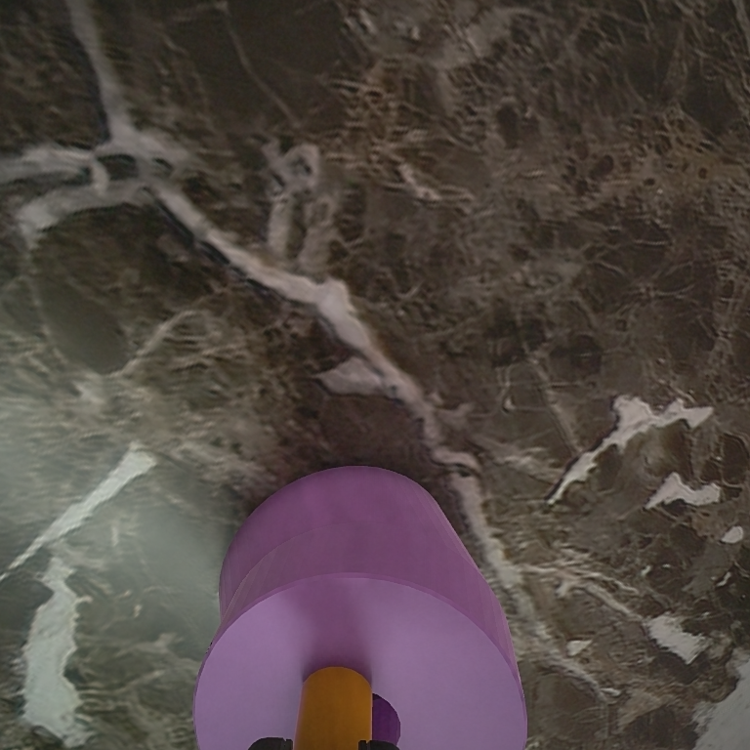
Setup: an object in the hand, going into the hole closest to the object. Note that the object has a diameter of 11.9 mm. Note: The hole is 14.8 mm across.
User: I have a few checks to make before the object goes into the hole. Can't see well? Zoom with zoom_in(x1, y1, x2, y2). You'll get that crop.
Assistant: zoom_in(220, 540, 430, 750)
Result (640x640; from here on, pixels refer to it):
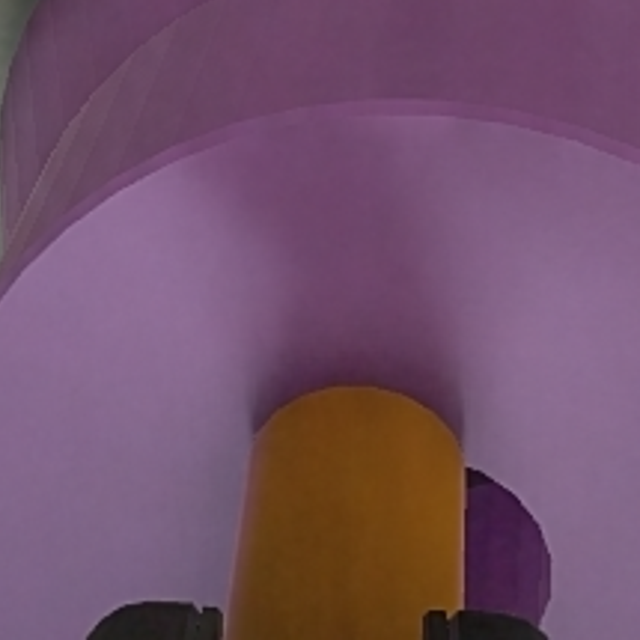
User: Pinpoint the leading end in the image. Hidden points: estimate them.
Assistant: (357,458)
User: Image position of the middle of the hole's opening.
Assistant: (420,571)
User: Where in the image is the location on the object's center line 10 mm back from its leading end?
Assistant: (345,605)
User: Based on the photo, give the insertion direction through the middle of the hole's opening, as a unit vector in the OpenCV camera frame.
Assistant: [0.06, -0.23, 0.97]
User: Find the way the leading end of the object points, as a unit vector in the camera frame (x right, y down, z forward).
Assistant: [0.01, -0.32, 0.95]
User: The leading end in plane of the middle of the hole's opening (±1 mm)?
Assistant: Yes
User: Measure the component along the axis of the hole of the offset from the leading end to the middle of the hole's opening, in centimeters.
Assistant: 0.1 cm
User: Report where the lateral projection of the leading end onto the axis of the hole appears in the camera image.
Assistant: (419,580)
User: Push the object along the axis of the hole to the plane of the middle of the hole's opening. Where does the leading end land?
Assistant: (359,450)
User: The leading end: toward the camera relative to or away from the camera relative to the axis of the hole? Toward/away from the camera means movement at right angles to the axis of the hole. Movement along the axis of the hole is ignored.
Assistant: Toward
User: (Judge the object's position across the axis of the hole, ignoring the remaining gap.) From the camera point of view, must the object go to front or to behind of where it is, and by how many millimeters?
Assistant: To behind, 7 mm
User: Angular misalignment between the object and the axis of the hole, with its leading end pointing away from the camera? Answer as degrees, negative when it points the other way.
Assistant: -5.3
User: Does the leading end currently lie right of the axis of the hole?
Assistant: No
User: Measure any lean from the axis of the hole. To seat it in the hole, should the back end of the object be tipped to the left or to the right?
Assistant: left
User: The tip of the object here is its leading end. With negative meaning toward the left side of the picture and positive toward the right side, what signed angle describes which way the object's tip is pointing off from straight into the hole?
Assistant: -3.5°
